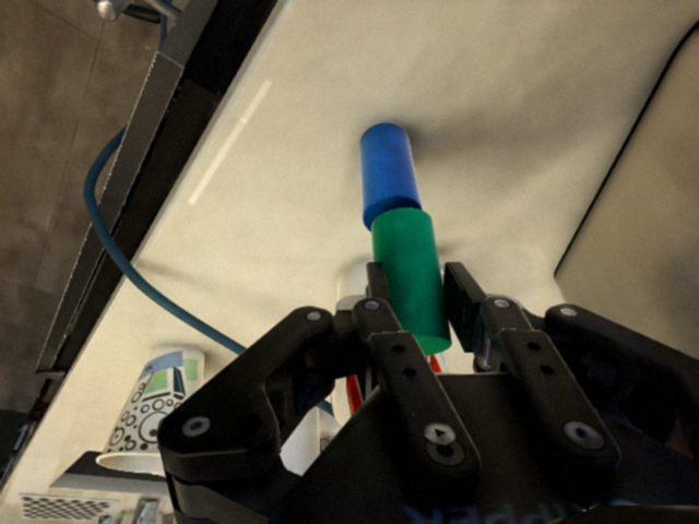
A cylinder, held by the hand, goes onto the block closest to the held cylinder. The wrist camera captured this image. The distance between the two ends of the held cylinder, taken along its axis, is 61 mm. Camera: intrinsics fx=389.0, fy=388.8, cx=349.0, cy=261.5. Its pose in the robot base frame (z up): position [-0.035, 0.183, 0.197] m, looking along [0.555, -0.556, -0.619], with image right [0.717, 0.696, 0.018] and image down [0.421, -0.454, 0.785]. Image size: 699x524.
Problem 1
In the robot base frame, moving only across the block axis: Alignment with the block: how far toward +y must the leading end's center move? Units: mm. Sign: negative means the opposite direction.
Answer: -2.9

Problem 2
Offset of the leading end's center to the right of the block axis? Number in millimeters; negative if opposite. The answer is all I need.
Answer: 3.8

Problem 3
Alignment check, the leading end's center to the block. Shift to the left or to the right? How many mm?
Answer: left, 3.8 mm

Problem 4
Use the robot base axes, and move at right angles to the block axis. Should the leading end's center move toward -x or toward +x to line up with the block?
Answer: -x

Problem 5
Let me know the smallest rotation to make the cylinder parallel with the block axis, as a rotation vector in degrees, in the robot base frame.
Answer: [-6, -7, 0]

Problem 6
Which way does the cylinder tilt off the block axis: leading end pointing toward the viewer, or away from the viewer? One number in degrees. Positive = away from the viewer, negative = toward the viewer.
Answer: -10

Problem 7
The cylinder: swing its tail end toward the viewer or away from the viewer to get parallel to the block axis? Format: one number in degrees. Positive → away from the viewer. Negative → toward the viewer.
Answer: -10
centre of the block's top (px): (392, 218)
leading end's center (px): (401, 225)
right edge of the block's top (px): (423, 213)
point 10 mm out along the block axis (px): (394, 233)
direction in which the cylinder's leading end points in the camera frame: [-0.03, -0.88, 0.48]
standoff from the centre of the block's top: 5.3 mm
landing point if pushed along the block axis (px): (400, 217)
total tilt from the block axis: 10 degrees
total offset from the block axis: 3.8 mm
